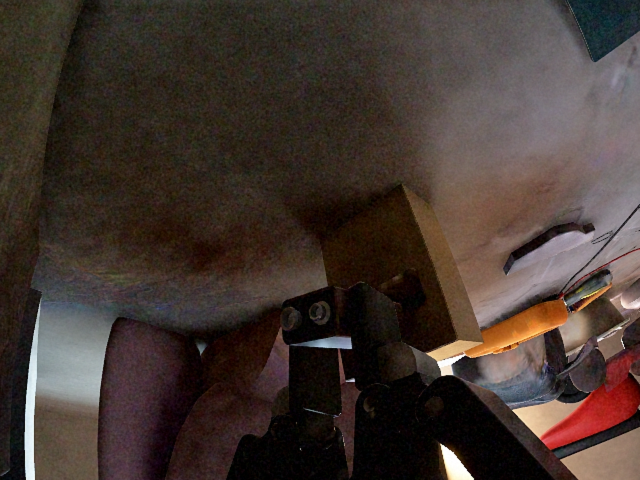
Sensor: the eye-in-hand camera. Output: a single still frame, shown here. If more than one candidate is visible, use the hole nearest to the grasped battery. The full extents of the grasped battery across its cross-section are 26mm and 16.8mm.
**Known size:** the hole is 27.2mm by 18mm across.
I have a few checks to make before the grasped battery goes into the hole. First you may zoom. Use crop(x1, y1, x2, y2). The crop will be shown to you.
crop(260, 190, 470, 400)
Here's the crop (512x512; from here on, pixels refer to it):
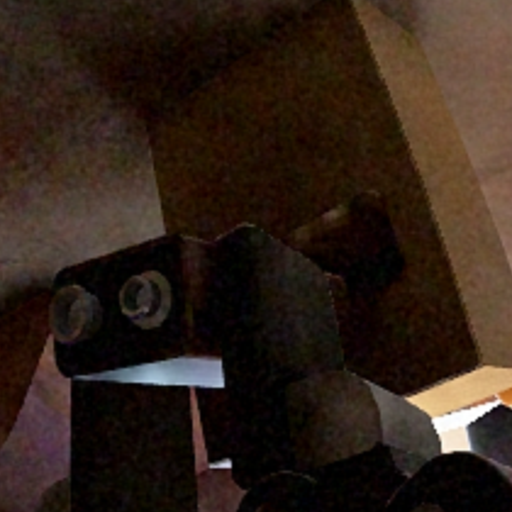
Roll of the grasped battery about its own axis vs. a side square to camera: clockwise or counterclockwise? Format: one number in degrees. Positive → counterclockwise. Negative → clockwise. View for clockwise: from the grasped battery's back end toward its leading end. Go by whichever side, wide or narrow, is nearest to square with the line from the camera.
17.3
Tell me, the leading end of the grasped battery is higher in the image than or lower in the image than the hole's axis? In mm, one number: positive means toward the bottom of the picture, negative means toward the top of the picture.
14.4
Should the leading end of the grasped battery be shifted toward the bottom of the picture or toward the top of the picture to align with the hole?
Up
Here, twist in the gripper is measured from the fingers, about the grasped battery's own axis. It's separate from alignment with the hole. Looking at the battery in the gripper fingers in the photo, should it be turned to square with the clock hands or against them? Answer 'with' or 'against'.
against
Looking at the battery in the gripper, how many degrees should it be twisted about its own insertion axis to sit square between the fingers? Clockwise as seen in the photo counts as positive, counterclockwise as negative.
-12.2°
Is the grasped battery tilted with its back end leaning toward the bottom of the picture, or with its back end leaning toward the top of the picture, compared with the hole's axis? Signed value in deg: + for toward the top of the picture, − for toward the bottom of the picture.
-0.7
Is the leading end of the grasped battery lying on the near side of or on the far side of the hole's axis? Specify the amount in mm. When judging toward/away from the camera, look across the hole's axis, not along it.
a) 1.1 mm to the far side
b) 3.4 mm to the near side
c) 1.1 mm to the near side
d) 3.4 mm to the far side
d
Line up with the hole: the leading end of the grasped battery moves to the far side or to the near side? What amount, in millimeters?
Near side, 3.4 mm
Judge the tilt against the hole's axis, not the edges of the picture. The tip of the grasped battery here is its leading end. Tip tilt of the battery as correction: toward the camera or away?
As correction, the tip should be tilted 3.9° toward the camera.
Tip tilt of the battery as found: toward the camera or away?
As found, the tip is tilted 3.9° away from the camera.
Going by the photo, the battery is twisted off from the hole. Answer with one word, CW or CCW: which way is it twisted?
CW
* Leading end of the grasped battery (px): (290, 333)
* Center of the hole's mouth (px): (330, 261)
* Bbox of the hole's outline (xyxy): [262, 183, 408, 334]
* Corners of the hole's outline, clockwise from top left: (262, 247), (378, 183), (408, 275), (283, 334)
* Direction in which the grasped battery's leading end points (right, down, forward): [0.67, 0.28, 0.69]
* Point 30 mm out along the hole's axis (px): (222, 229)
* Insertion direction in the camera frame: [0.71, 0.29, 0.64]
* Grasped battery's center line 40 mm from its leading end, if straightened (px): (126, 305)
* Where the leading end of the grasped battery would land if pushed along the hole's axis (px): (297, 334)
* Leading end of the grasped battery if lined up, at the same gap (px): (323, 259)
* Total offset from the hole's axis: 14.7 mm
